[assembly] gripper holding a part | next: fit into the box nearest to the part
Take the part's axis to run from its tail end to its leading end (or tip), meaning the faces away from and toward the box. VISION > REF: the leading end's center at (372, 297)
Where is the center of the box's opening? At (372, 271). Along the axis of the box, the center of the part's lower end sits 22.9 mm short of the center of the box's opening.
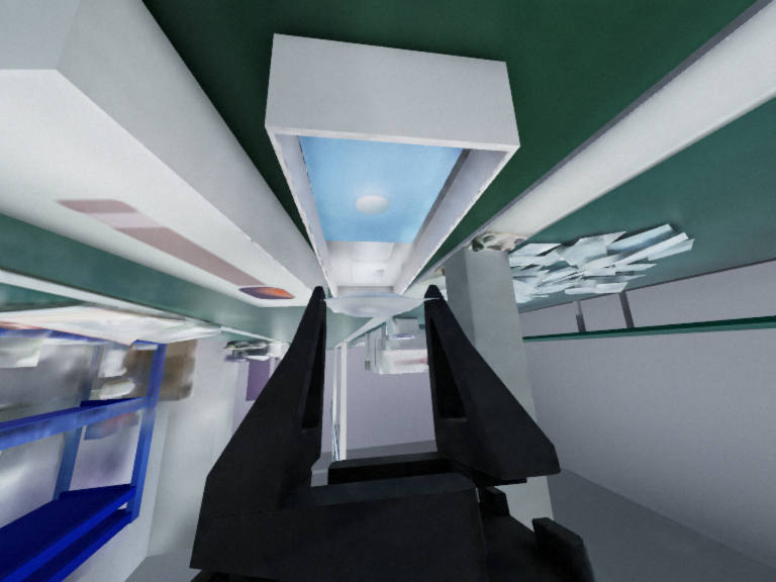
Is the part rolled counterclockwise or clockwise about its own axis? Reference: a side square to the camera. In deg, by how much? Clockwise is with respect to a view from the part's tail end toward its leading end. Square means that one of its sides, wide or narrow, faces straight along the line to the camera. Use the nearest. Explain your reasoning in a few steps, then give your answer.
Across its leading end, its midline runs from (344, 297) to (400, 297)
Square to the camera, that would run from (345, 297) to (400, 297)
So it's rolled about 2° clockwise
Answer: clockwise, 2°
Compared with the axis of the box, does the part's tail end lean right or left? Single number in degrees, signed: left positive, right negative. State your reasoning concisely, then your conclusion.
Leading end at (372, 297)
10 mm back along its center line: (372, 313)
If it were straight, that would be at (373, 313)
The difference has a component of 0.2 px left
At about 1.69 px/mm, that's 0.2 / 1.69 = 0.1 mm
Its tail end leans asin(0.1 / 10) = 1° that way, so its leading end points right
Answer: 1
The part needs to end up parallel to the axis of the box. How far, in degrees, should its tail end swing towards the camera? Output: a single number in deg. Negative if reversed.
4
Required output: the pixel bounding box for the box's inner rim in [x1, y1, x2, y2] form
[274, 134, 510, 302]
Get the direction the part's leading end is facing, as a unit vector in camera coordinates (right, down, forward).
[-0.01, -0.99, 0.16]
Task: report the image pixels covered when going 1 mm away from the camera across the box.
0.4
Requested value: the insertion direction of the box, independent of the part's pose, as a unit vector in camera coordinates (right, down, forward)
[-0.03, -0.97, 0.23]
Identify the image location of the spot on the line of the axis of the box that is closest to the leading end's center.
(372, 303)
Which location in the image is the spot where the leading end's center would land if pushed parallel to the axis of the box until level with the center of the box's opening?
(372, 261)
